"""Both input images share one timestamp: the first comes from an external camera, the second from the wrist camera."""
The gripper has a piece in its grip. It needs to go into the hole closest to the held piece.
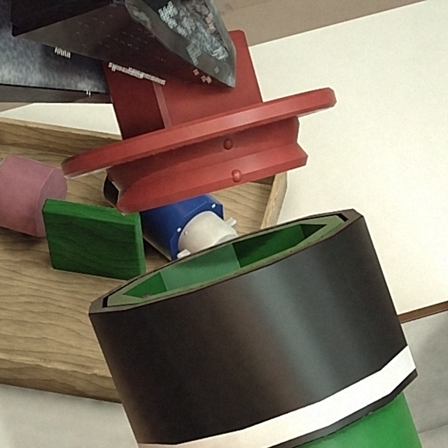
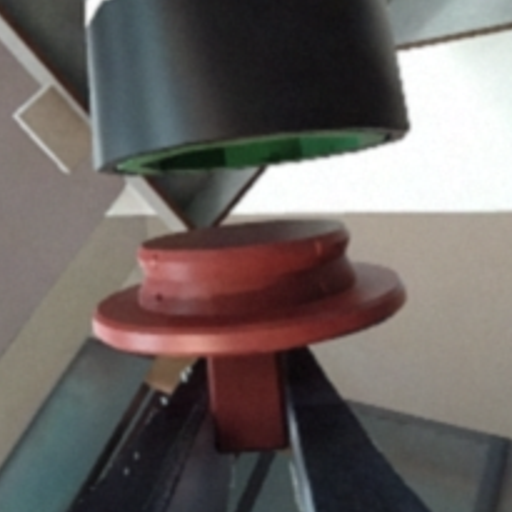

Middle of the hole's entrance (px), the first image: [224, 259]
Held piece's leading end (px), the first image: [214, 190]
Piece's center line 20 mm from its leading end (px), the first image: [188, 95]
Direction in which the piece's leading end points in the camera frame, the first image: [0.26, 0.95, 0.14]
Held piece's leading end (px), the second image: [242, 233]
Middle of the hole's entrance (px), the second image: [253, 155]
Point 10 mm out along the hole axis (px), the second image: [259, 207]
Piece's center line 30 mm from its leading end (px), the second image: [259, 400]
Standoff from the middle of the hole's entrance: 14 mm
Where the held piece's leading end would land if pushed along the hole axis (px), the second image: [234, 157]
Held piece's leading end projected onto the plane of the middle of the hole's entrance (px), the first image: [238, 255]
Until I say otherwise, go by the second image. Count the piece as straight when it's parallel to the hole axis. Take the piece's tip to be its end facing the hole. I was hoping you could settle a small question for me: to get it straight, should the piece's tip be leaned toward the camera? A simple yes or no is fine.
No
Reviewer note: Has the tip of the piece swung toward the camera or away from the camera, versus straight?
The tip has swung 6.0° toward the camera.
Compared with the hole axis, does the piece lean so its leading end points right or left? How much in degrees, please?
Right, 0.8 deg
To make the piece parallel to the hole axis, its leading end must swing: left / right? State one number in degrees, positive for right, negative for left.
-0.8
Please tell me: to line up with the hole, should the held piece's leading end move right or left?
Right
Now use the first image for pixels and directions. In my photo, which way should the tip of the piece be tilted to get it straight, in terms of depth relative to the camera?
Away from the camera
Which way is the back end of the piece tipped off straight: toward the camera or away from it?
The back end is tipped away from the camera.
